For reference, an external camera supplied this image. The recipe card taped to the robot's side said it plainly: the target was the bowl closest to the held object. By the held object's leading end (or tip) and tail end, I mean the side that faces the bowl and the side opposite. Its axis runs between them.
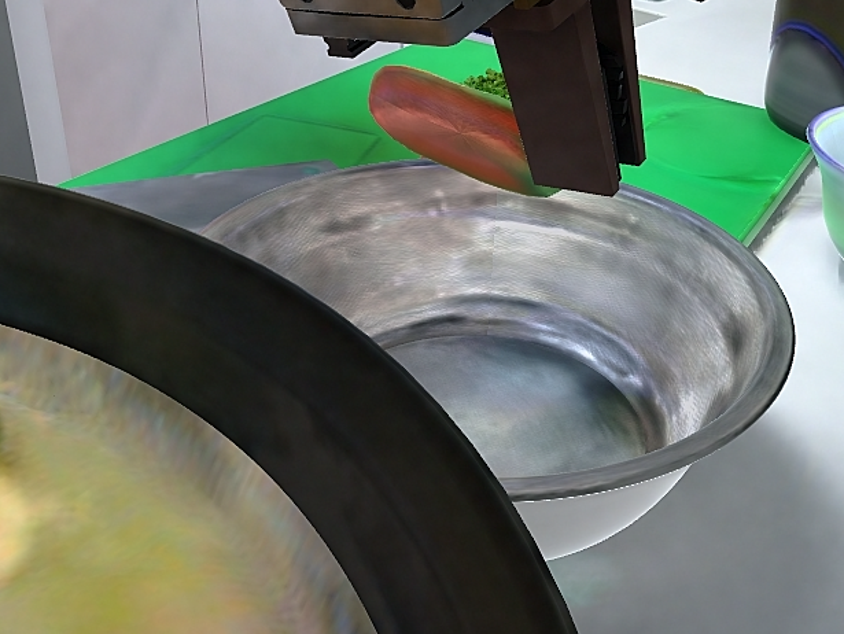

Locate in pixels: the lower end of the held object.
(462, 172)
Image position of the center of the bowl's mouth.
(482, 284)
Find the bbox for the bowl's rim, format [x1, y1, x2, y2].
[178, 168, 766, 474]
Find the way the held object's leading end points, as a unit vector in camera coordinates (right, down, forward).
[-0.20, 0.85, 0.49]
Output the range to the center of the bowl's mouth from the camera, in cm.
35.1 cm
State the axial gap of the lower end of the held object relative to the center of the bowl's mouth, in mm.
47.7 mm
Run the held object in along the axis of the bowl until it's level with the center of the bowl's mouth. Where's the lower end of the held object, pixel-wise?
(456, 300)
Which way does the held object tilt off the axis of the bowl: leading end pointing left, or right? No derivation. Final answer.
Left
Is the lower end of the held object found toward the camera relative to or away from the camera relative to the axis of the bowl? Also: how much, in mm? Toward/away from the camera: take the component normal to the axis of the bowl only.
Toward, 12.0 mm
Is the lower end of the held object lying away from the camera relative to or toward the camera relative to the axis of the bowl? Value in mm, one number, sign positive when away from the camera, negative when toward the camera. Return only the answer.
-12.0
